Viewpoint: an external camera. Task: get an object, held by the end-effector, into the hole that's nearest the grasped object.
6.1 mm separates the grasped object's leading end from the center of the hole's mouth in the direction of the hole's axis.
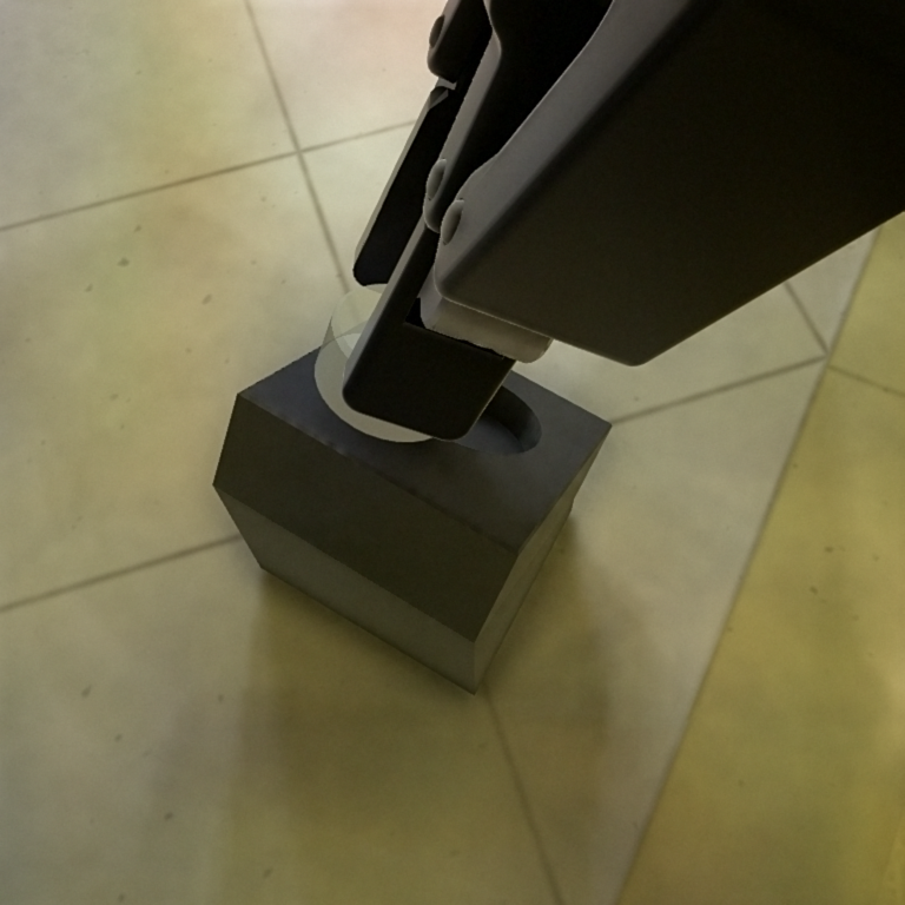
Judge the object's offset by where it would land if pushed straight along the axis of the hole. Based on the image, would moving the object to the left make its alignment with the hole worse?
Yes
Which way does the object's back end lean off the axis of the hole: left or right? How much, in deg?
right, 2.8°
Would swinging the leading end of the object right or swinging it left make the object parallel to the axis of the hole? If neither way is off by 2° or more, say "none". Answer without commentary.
right
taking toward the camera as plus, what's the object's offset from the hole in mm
+15.1 mm
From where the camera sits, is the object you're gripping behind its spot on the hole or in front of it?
In front
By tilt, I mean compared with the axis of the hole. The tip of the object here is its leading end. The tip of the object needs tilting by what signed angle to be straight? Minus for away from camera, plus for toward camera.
+13.2°
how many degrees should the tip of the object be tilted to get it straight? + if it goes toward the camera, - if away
+13.2°
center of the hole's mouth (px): (471, 407)
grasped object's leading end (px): (387, 385)
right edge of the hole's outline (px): (541, 435)
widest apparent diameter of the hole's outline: 152 px
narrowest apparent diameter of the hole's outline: 72 px
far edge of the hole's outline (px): (481, 375)
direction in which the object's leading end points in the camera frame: [-0.33, 0.64, 0.69]
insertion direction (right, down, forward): [-0.34, 0.79, 0.52]
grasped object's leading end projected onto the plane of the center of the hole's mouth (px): (377, 412)
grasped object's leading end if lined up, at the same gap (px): (482, 382)
